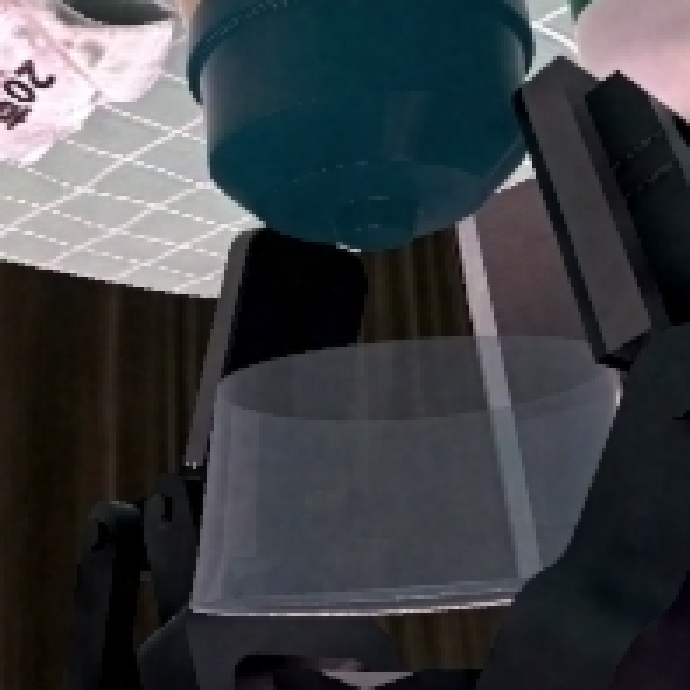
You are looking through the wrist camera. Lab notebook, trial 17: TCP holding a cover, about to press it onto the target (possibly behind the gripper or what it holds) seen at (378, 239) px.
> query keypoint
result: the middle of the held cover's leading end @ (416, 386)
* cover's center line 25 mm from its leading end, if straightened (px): (438, 590)
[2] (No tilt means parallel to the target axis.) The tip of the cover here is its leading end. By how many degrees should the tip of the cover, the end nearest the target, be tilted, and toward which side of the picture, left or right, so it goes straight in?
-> 2° to the left
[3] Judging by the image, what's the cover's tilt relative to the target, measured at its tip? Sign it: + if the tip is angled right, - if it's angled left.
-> 2°
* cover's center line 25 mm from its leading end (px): (431, 591)
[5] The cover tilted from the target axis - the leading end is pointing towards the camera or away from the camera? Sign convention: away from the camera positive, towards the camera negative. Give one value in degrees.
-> +2
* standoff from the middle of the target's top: 19.6 mm
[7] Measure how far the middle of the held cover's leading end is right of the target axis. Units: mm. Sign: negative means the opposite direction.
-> +2.7
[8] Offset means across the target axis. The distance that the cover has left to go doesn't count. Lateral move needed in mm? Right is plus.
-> -2.7 mm
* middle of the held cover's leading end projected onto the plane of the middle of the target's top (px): (399, 236)
